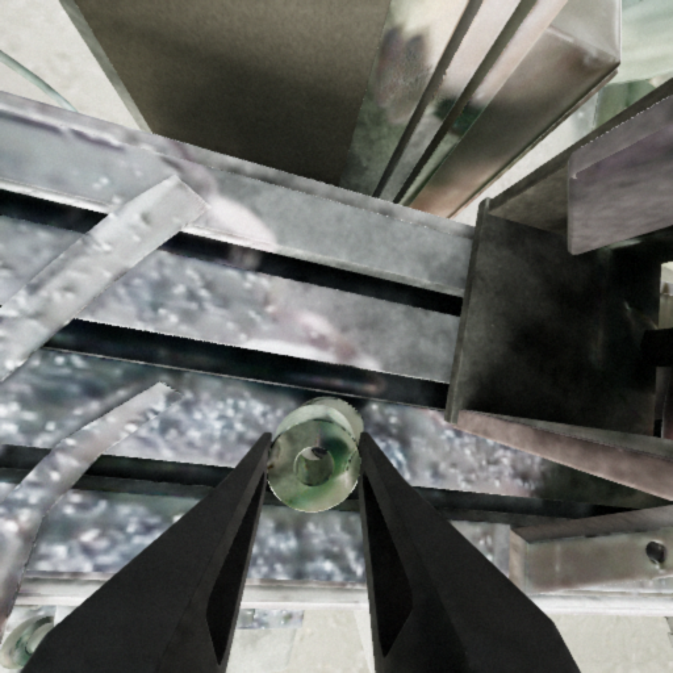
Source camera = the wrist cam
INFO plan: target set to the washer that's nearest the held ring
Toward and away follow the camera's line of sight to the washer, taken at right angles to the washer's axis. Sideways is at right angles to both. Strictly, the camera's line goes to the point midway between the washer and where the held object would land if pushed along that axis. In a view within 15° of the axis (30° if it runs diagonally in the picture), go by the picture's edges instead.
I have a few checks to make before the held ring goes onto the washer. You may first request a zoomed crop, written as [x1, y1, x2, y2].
[250, 360, 430, 540]
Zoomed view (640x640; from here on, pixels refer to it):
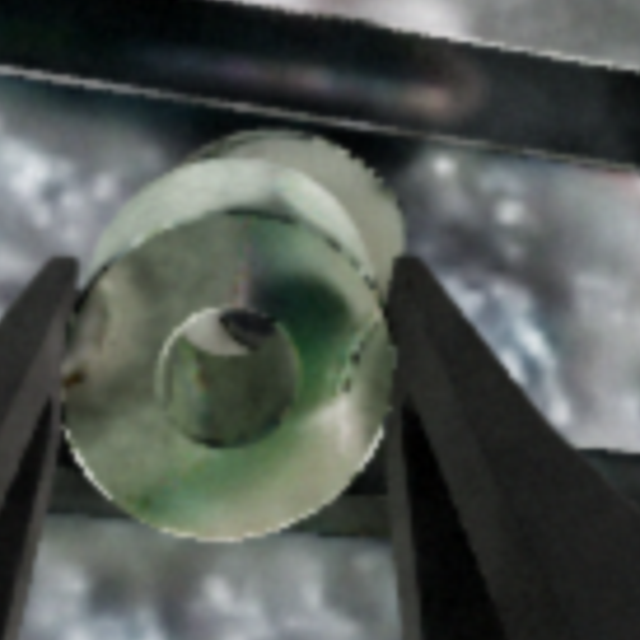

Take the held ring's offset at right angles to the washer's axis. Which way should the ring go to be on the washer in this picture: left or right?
right

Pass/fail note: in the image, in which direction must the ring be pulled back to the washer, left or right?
Right

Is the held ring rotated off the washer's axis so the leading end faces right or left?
right

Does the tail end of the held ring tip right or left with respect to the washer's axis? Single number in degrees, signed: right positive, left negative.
-9

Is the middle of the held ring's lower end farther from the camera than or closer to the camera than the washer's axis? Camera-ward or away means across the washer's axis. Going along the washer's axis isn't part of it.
closer

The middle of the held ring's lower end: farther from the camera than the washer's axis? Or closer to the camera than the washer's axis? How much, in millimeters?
closer, 5 mm

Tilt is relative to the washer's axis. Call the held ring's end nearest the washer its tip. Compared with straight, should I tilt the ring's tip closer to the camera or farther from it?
Farther from the camera.
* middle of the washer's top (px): (276,290)
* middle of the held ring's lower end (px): (230,297)
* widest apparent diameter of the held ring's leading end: 290 px
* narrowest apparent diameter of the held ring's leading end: 276 px
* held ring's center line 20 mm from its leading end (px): (229,374)
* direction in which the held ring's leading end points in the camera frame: [-0.08, -0.04, 1.00]
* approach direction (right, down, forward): [-0.18, 0.10, 0.98]
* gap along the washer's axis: 9 mm
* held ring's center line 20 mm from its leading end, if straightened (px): (246,348)
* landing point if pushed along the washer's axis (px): (224,279)
